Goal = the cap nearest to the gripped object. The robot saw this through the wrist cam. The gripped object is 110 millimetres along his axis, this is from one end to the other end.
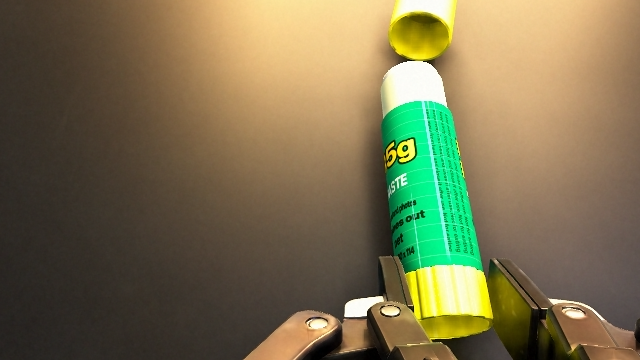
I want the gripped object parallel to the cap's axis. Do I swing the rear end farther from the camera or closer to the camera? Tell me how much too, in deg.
1° closer
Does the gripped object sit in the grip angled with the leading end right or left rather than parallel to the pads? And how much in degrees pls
2° left
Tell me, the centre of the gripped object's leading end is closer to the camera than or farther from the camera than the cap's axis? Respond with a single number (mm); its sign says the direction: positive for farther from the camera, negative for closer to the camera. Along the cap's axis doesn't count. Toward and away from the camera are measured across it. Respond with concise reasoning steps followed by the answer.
Leading end at (409, 80), cap at (419, 37)
Gap along the axis ≈ 29.4 mm
Pushed straight in, it lands at (418, 36)
Its miss has a component of 1.4 px closer to the camera
Scale that way ≈ 1.66 px/mm
Offset = 1.4 / 1.66 = 0.8 mm
=> -0.8
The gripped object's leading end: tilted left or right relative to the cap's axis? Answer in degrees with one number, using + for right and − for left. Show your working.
Leading end at (409, 80)
50 mm back along its center line: (424, 174)
If it were straight, that would be at (391, 171)
The difference has a component of 32.2 px right
At about 2.57 px/mm, that's 32.2 / 2.57 = 12.5 mm
Its rear end leans asin(12.5 / 50) = 14° that way, so its leading end points left
=> -14
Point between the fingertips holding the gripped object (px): (441, 284)
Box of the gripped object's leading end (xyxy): [382, 59, 438, 98]
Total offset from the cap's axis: 0.9 mm
